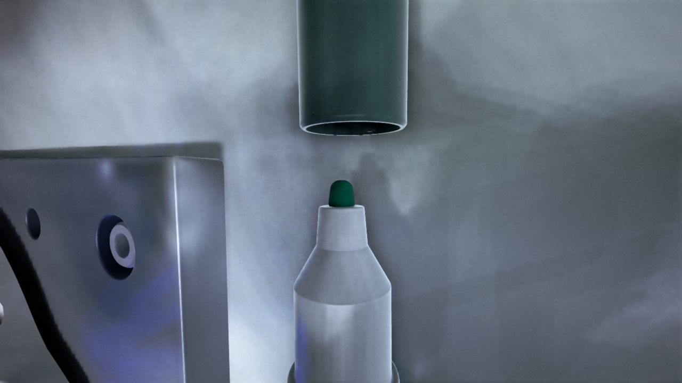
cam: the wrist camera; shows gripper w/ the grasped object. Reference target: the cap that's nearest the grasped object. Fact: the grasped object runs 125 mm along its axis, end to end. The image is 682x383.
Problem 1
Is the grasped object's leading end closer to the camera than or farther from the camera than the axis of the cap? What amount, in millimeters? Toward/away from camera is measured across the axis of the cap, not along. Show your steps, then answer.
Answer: Leading end at (341, 180), cap at (352, 129)
Gap along the axis ≈ 8.1 mm
Pushed straight in, it lands at (340, 126)
Its miss has a component of 2.8 px closer to the camera
Scale that way ≈ 0.93 px/mm
Offset = 2.8 / 0.93 = 3.0 mm
=> closer, 3.0 mm
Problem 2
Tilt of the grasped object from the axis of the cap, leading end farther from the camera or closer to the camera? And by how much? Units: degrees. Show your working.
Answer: Leading end at (341, 180)
30 mm back along its center line: (342, 370)
If it were straight, that would be at (342, 360)
The difference has a component of 10.4 px closer to the camera
At about 4.75 px/mm, that's 10.4 / 4.75 = 2.2 mm
Its rear end leans asin(2.2 / 30) = 4° that way, so its leading end points farther from the camera
=> farther, 4 degrees
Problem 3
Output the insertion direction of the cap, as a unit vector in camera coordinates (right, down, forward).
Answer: [-0.01, -1.00, -0.10]
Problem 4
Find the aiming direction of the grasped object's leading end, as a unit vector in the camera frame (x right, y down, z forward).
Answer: [-0.01, -1.00, -0.02]
